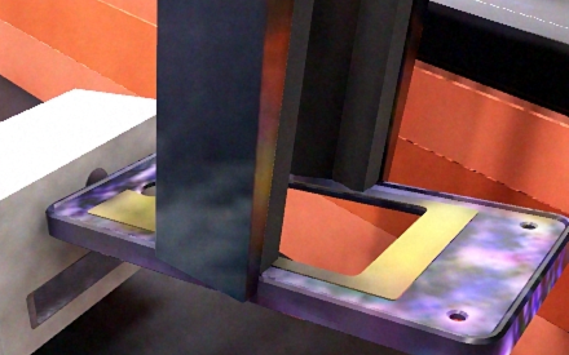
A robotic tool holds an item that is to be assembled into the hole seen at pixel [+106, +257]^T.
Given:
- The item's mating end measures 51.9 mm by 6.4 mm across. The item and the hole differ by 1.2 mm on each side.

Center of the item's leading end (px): (112, 184)
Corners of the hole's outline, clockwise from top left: (32, 293), (164, 200), (166, 228), (38, 324)
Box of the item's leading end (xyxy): [40, 142, 173, 232]
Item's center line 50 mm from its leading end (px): (279, 224)
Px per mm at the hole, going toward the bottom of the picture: 3.8
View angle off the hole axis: 53.5 deg
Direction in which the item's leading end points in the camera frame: [-0.76, -0.13, 0.64]
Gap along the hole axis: 1.7 mm
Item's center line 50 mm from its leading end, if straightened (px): (287, 222)
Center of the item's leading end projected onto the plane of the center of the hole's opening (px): (107, 183)

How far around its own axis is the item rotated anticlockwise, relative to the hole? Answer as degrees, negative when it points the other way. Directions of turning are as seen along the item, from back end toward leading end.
-1.4

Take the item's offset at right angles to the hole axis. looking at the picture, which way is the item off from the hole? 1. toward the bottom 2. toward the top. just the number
2

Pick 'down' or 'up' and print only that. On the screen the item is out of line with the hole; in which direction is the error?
up

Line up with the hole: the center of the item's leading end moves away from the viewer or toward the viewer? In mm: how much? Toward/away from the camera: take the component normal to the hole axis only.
Away, 7.7 mm

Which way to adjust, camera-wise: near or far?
Far.

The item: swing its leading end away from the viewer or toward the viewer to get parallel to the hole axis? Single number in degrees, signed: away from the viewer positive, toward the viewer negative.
-4.1
